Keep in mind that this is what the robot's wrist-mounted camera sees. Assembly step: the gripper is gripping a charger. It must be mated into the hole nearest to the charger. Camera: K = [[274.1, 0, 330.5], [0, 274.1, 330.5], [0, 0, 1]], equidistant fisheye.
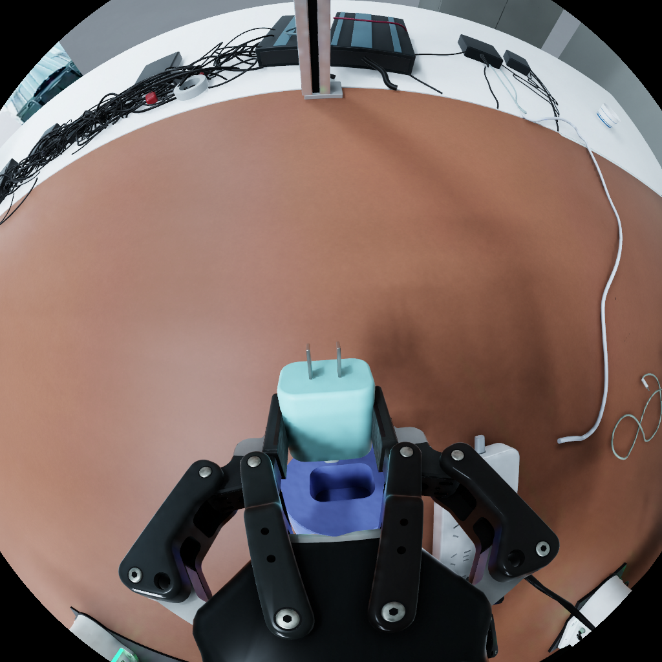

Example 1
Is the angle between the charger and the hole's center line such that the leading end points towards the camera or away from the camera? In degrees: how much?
0°
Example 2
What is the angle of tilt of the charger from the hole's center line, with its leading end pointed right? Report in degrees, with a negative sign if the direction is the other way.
-1
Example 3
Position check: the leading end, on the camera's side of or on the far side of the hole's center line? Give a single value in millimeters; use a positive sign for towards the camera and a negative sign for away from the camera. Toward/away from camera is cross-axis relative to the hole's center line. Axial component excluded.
9
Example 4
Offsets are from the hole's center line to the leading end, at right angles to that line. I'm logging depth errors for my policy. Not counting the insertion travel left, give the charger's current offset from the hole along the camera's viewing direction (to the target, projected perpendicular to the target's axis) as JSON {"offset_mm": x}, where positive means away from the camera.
{"offset_mm": -9}
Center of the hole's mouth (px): [341, 481]
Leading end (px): [331, 460]
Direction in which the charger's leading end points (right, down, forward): [0.05, 0.91, 0.41]
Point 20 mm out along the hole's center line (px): [340, 465]
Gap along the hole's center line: 38 mm
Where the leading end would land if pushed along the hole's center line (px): [335, 493]
